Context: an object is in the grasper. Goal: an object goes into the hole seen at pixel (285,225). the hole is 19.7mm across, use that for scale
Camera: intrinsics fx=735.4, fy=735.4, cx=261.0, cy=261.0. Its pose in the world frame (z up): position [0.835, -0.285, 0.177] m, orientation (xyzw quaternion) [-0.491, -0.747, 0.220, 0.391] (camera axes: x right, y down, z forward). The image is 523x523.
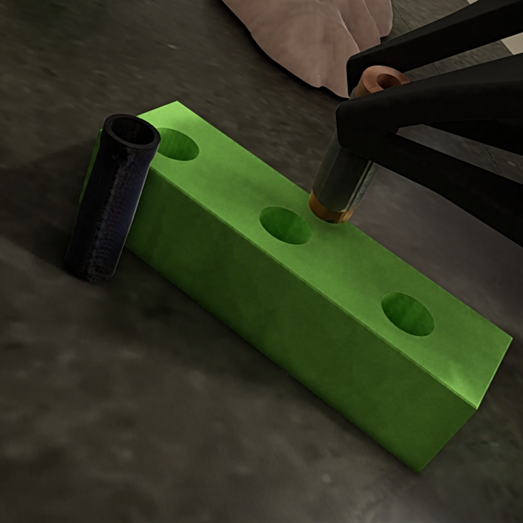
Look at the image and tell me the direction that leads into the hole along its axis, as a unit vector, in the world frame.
[0.00, 0.00, -1.00]

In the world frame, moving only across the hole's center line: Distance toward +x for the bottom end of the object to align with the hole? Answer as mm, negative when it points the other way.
14.2

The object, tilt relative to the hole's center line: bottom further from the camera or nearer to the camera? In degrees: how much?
further, 14.8°

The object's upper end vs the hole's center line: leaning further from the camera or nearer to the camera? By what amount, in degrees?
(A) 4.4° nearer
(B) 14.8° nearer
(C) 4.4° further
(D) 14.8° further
B

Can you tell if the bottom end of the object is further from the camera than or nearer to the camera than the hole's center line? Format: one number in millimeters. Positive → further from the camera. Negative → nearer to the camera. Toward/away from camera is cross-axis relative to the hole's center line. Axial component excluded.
15.3

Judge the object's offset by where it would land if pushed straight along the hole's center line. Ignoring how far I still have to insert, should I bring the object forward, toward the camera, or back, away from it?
I should bring it forward.

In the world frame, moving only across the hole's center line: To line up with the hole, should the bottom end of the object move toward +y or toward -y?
-y

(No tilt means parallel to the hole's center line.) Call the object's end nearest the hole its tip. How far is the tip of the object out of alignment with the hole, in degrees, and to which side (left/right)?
3.1 degrees, right

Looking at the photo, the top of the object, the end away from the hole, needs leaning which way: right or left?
right

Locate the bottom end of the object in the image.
(330, 206)

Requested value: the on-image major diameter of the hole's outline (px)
57 px

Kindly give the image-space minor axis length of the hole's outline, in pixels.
31 px

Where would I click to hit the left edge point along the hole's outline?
(260, 211)

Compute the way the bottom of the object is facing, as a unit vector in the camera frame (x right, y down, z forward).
[-0.23, 0.58, 0.78]

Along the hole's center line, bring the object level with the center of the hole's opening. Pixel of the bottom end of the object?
(323, 219)

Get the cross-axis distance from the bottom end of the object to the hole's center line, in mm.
18.7 mm
